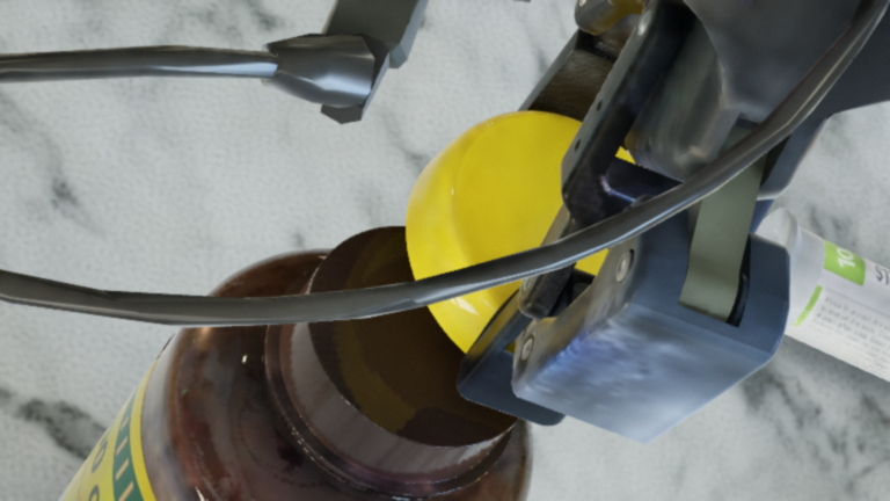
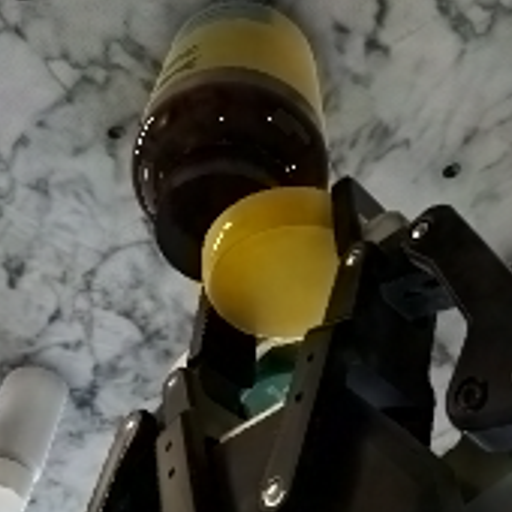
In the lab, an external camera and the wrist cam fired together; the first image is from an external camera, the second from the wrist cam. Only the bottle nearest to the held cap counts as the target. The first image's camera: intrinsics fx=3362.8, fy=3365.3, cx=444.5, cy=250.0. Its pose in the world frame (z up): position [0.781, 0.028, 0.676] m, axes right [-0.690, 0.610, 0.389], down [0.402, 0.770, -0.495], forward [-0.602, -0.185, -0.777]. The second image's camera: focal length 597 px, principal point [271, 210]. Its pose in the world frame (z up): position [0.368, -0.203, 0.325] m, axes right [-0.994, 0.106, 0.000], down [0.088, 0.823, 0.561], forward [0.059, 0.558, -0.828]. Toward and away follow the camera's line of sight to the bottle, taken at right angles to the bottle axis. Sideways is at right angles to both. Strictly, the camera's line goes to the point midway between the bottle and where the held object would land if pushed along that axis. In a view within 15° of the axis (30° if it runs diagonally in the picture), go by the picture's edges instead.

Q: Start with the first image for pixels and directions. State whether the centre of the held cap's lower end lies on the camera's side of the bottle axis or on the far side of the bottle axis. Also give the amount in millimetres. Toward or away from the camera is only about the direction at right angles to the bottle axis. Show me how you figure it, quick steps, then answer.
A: The first image: leading end at [531, 264], bottle at [425, 334]
The second image: leading end at [288, 253], bottle at [224, 234]
Let g be the gap along the axis, d the offset away from the first image's camera, and s the offset to the right in the first image
s ≈ 7.3 mm
In the first image it looks 23.6 mm out along the axis: 0.61 g + 0.79 d - 0.01 s = 23.6
In the second image it looks 4.3 mm out along the axis: 0.6 g - 0.39 d + 0.7 s = 4.3
Solving: g = 12.1 mm, d = 20.6 mm
Answer: 20.6 mm to the far side
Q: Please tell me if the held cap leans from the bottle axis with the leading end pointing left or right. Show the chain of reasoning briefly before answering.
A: Leading end at [531, 264]
10 mm back along its center line: [557, 242]
If it were straight, that would be at [552, 239]
The difference has a component of 6.1 px right
At about 5.18 px/mm, that's 6.1 / 5.18 = 1.2 mm
Its tail end leans asin(1.2 / 10) = 7° that way, so its leading end points left
Answer: left
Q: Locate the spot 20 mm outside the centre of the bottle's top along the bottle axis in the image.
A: [466, 284]
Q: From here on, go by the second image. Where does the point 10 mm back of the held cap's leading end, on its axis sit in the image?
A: [291, 275]
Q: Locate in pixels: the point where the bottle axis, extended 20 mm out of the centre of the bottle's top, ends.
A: [220, 271]
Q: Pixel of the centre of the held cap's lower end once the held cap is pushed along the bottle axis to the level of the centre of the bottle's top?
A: [287, 232]
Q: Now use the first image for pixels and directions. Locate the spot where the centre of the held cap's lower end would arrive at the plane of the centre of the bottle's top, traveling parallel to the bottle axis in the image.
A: [506, 294]
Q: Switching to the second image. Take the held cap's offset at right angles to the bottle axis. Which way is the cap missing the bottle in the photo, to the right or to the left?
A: It's missing it to the right.
